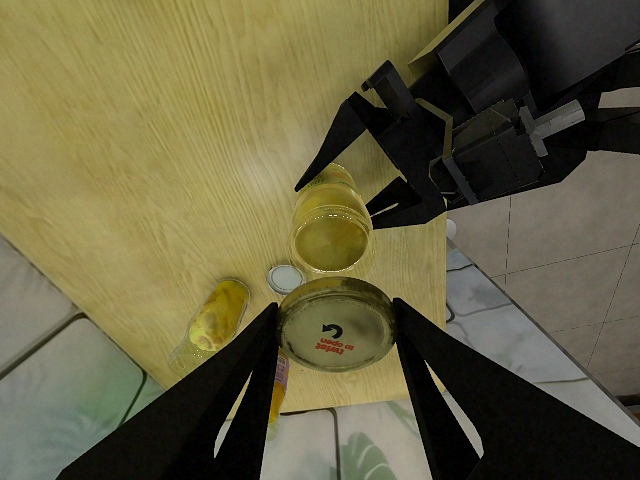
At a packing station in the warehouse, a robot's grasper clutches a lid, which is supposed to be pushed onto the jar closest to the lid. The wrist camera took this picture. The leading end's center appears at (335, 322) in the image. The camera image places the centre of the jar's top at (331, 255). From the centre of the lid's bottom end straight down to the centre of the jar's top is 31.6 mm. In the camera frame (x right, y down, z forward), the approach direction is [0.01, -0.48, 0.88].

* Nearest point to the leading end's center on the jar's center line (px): (334, 294)
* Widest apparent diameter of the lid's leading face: 119 px
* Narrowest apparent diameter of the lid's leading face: 84 px
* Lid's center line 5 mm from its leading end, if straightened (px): (336, 331)
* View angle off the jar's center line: 33°
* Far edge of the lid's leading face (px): (337, 359)
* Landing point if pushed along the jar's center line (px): (333, 280)
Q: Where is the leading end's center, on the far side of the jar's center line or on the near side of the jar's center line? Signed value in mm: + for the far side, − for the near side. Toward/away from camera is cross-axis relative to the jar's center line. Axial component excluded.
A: 18
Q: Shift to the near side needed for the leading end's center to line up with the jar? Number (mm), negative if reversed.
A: 18
